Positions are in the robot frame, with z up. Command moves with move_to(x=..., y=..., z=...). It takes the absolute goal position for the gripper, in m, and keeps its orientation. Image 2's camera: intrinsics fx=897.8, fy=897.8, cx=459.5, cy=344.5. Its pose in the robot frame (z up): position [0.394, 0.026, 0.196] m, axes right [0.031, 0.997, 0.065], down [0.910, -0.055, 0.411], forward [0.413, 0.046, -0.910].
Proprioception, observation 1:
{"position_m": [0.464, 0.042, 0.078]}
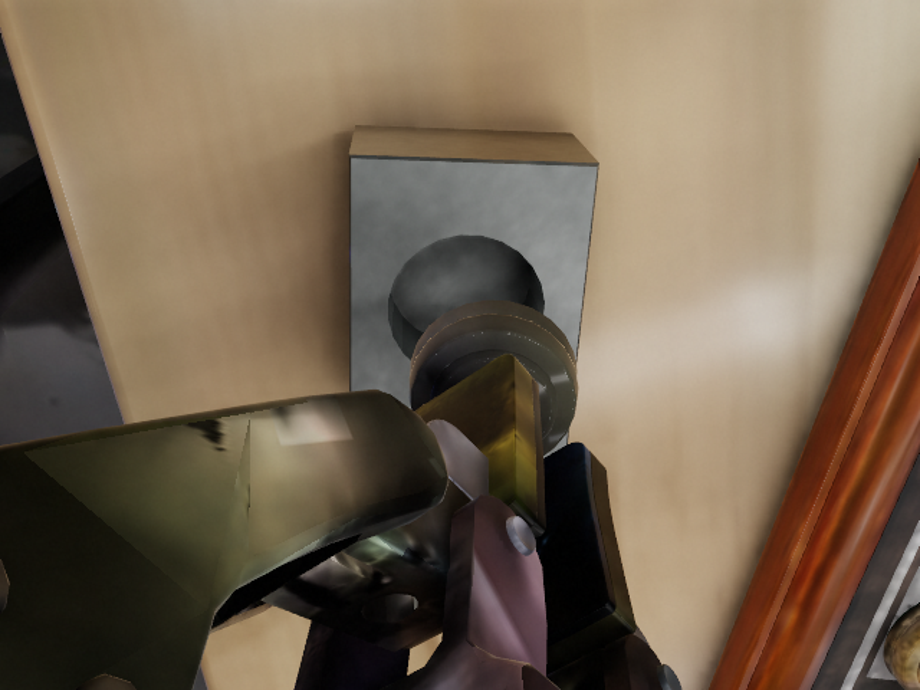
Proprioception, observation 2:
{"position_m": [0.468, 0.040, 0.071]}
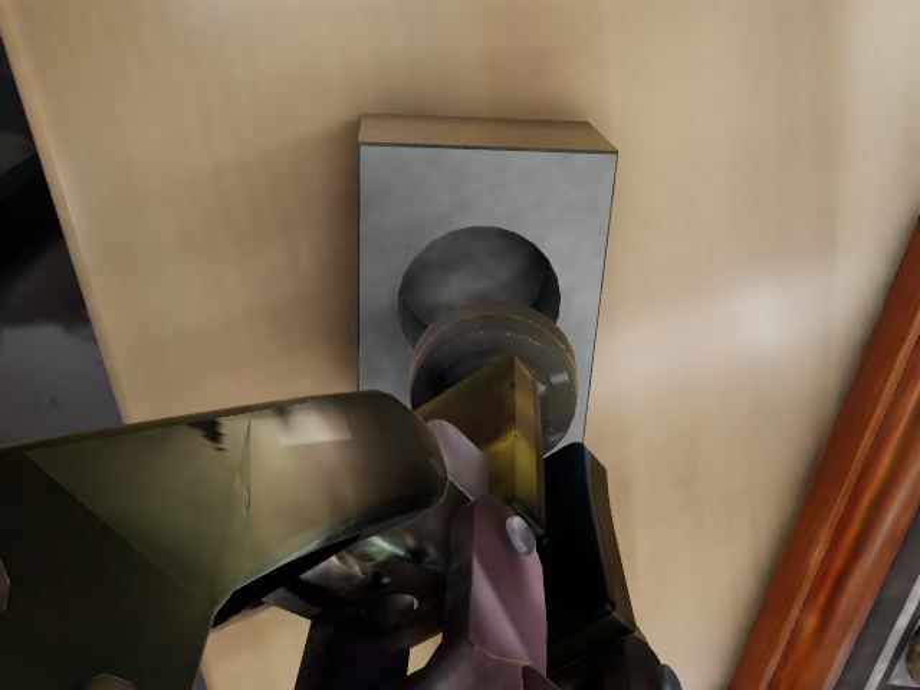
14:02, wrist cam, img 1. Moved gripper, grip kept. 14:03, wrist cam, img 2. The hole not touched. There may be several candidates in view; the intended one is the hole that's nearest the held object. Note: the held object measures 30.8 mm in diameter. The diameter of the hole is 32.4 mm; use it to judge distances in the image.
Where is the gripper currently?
[0.468, 0.040, 0.071]
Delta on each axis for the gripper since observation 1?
[0.004, -0.002, -0.007]
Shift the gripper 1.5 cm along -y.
move_to(x=0.468, y=0.025, z=0.071)
